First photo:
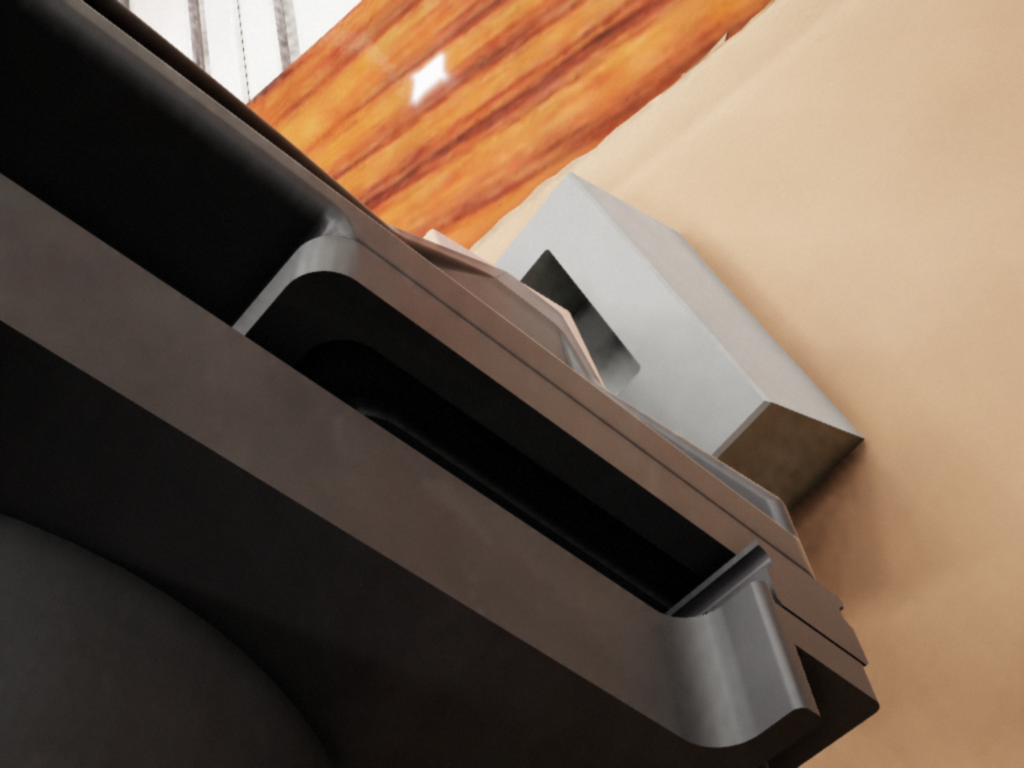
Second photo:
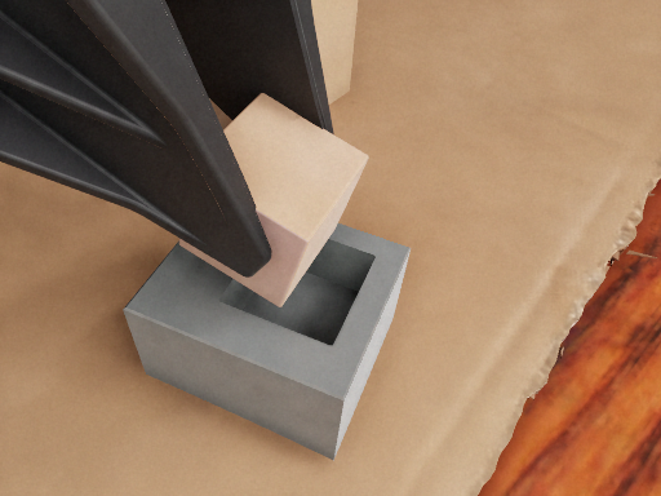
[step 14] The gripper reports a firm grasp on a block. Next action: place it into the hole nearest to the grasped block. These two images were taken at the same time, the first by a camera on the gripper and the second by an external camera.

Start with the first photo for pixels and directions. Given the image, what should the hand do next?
Tilt the block's back end 9.1° down in the image and 10.5° toward the camera, pivoting on its leading end. Twist it 4.0° counterclockwise, as seen from its back end. Shift the block 9 mm up in the image and 9 mm away from the camera. Then slide it straight in.
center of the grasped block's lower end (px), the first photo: (533,433)
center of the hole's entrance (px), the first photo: (533,373)
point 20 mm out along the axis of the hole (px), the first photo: (448,346)
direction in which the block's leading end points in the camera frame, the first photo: [0.71, 0.38, 0.59]
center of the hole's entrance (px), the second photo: (300,277)
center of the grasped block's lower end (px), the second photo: (260,236)
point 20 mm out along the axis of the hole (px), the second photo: (302,222)
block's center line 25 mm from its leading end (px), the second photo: (280,172)
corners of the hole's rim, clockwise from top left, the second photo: (273,219), (376,255), (332,346), (217,301)
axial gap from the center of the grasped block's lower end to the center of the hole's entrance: 6 mm
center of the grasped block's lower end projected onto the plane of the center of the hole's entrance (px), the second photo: (261,253)
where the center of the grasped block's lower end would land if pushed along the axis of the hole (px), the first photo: (558,440)
